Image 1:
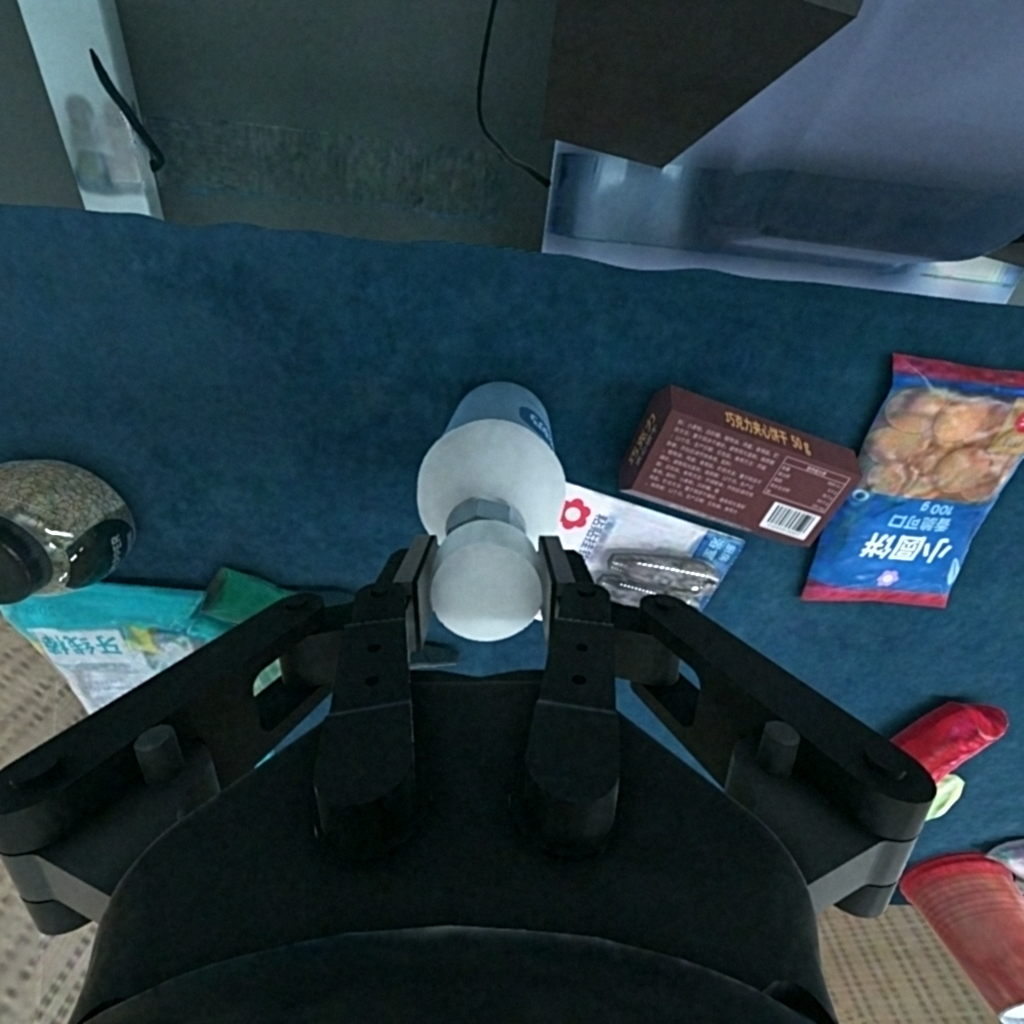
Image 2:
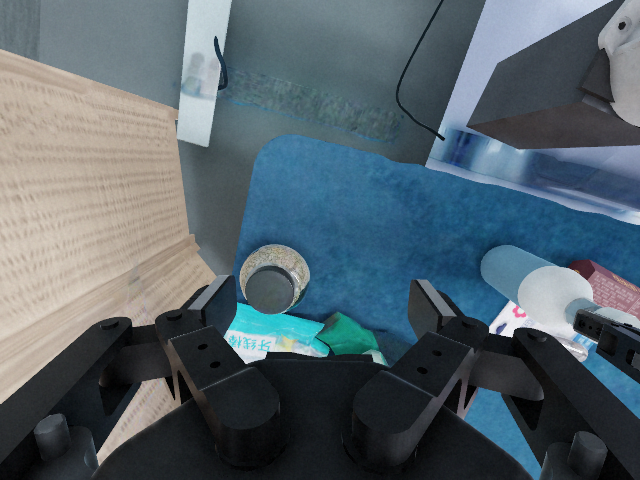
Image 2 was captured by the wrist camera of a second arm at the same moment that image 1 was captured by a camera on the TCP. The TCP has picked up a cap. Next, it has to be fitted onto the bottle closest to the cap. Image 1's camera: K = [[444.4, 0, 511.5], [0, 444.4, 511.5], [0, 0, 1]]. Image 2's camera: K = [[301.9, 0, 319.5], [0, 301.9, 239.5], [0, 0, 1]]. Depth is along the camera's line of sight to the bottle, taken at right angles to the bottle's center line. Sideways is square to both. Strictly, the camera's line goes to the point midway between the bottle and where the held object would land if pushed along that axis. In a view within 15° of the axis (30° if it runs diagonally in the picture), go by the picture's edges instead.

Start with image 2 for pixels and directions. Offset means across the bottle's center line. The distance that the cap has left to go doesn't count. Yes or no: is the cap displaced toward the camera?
No
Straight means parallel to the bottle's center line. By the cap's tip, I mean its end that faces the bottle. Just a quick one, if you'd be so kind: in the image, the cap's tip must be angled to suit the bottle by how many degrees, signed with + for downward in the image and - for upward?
-8°
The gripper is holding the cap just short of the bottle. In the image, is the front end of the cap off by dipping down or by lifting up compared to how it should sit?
down
